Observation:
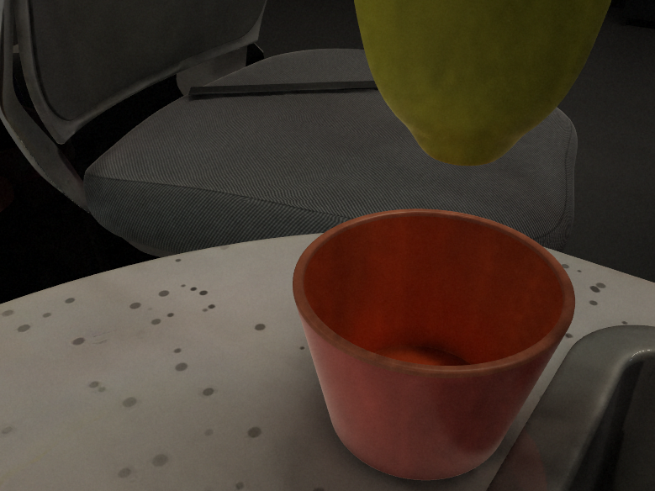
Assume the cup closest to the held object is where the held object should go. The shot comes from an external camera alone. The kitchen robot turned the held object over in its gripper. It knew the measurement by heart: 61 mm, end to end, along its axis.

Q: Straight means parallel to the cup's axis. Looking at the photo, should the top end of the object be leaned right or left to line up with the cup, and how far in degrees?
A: Right, 3°
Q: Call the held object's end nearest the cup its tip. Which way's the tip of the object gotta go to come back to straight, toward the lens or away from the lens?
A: Away
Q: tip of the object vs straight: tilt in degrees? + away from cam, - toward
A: -2°
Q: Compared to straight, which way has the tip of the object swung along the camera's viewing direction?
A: Toward the camera
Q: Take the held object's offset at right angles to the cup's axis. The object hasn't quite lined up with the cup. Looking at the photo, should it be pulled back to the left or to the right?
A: It should be pulled back to the left.
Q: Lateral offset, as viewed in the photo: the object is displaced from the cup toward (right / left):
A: Right
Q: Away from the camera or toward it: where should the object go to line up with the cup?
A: Away from it
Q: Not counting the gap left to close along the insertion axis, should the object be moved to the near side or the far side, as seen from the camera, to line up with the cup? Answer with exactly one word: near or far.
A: far
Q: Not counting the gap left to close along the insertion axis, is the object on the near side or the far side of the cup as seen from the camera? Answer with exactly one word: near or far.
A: near
